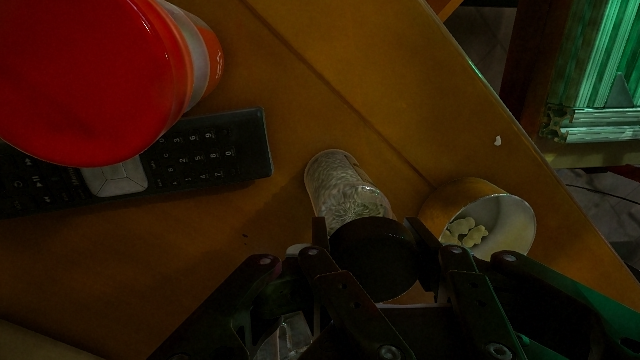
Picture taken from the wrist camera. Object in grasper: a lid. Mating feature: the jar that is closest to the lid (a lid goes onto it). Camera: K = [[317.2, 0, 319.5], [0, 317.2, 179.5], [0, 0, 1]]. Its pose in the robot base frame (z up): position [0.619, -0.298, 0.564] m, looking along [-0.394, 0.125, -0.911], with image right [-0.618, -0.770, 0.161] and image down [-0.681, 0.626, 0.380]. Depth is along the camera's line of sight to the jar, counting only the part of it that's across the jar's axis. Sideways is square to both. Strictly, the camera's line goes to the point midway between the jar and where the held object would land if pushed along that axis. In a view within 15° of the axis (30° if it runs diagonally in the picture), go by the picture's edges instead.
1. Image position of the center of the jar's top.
[356, 221]
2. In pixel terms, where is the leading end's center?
[369, 252]
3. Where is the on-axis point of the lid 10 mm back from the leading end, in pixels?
[372, 267]
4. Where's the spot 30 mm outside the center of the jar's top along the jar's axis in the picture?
[372, 252]
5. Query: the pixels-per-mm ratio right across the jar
1.7
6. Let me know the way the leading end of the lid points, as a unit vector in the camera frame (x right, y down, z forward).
[-0.03, -0.50, 0.87]
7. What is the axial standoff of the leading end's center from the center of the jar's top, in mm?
29.3 mm
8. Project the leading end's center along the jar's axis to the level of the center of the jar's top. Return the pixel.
[354, 222]
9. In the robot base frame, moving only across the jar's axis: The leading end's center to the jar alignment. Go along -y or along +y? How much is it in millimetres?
-y, 1.3 mm
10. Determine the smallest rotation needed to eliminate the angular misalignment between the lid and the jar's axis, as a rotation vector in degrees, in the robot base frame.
[10, 1, 0]
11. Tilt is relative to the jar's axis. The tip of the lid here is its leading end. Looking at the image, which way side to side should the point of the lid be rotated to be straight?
Left
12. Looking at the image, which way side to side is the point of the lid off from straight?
Right
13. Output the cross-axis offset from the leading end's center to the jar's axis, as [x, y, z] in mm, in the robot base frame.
[-0.4, -1.3, 0.0]
